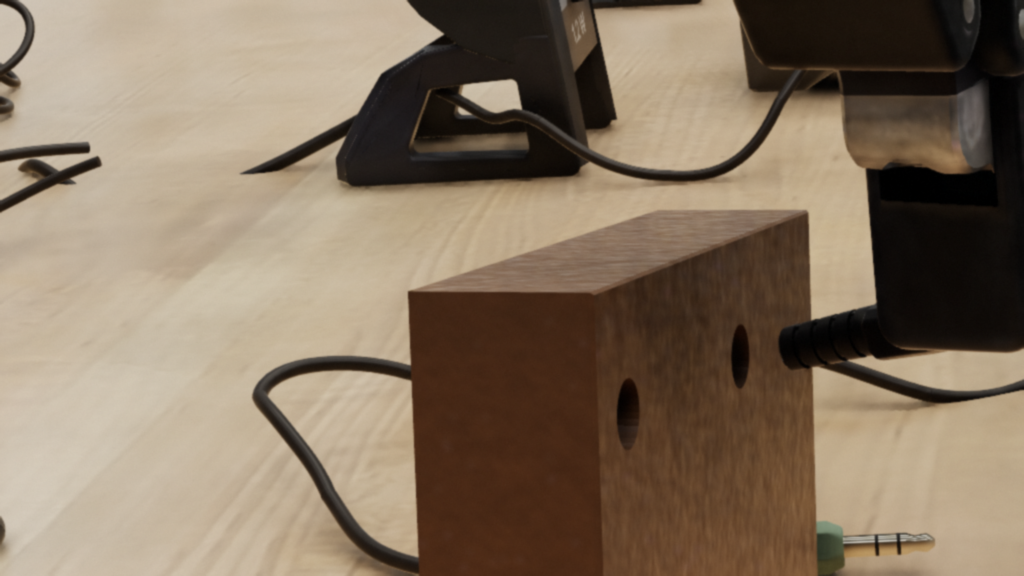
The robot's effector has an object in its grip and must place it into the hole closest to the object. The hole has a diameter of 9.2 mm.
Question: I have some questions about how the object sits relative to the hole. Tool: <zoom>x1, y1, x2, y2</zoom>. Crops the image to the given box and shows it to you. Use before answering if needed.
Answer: <zoom>670, 170, 950, 450</zoom>
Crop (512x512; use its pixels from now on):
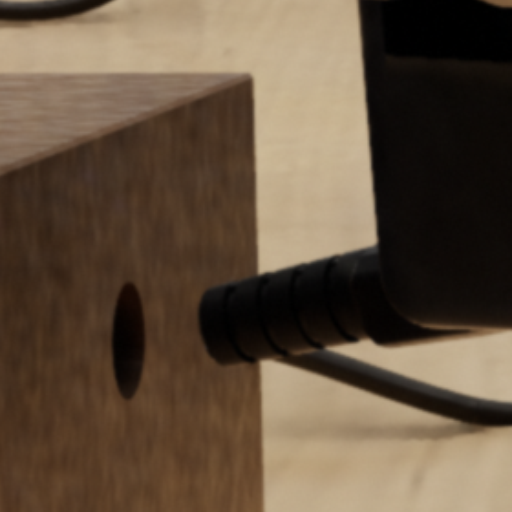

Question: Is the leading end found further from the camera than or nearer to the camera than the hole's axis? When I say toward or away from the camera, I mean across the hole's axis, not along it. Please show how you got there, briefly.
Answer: Leading end at (216, 328), hole at (128, 341)
Gap along the axis ≈ 7.6 mm
Pushed straight in, it lands at (120, 327)
Its miss has a component of 8.5 px nearer to the camera
Scale that way ≈ 3.56 px/mm
Offset = 8.5 / 3.56 = 2.4 mm
Answer: nearer

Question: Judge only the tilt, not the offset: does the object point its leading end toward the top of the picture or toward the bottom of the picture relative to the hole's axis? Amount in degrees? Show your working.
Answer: Leading end at (216, 328)
10 mm back along its center line: (329, 302)
If it were straight, that would be at (343, 330)
The difference has a component of 27.5 px toward the top of the picture
At about 13.14 px/mm, that's 27.5 / 13.14 = 2.1 mm
Its rear end leans asin(2.1 / 10) = 12° that way, so its leading end points toward the bottom of the picture
Answer: down, 12°

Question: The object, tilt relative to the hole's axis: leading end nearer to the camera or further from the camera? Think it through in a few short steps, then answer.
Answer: If it were straight, the object would be seen about 75° from end-on
It's seen about 61° from end-on
Its rear end leans 75 - 61 = 14° nearer to the camera, so its leading end points further from the camera
Answer: further
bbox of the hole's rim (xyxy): [112, 282, 144, 400]
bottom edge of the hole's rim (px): (127, 400)
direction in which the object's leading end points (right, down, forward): [-0.81, 0.21, 0.55]
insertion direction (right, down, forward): [-0.94, -0.01, 0.34]
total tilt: 19°
